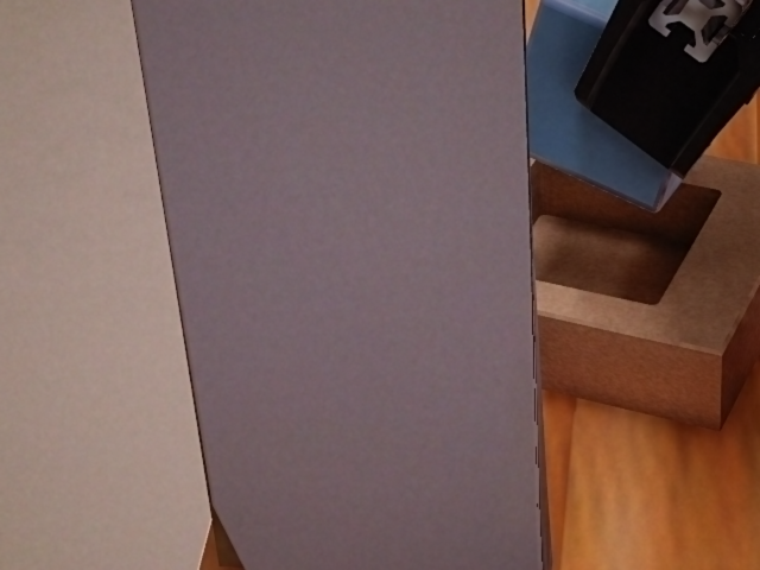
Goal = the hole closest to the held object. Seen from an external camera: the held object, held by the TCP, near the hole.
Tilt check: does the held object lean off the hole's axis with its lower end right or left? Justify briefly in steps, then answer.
Lower end at (605, 145)
10 mm back along its center line: (622, 96)
If it were straight, that would be at (604, 95)
The difference has a component of 17.3 px right
At about 6.02 px/mm, that's 17.3 / 6.02 = 2.9 mm
Its rear end leans asin(2.9 / 10) = 17° that way, so its lower end points left
Final answer: left
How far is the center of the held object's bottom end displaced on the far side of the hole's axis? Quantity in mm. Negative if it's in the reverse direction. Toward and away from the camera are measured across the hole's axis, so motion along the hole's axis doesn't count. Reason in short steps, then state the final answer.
Lower end at (605, 145), hole at (595, 226)
Gap along the axis ≈ 15.0 mm
Pushed straight in, it lands at (606, 217)
Its miss has a component of 9.1 px farther from the camera
Scale that way ≈ 3.39 px/mm
Offset = 9.1 / 3.39 = 2.7 mm
Final answer: +2.7
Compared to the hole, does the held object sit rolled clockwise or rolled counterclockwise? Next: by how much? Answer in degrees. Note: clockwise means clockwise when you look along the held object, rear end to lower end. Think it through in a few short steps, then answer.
Across its lower end, its midline runs from (528, 111) to (684, 180)
Matched to the hole, that would run from (527, 111) to (684, 180)
So it's rolled about 1° clockwise
Final answer: 1 degree clockwise
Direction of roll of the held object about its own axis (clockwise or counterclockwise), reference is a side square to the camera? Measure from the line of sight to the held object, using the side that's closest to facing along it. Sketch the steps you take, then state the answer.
Across its lower end, its midline runs from (528, 111) to (684, 180)
Square to the camera, that would run from (523, 118) to (688, 172)
So it's rolled about 12° clockwise
Final answer: clockwise
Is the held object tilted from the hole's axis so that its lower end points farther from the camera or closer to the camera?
closer
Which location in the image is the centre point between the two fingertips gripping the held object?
(661, 95)
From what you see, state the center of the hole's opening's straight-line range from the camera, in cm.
39.8 cm
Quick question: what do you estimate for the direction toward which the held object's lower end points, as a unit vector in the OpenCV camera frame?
[-0.22, 0.79, 0.57]
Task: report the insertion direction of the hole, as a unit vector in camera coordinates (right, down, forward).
[0.07, 0.79, 0.60]
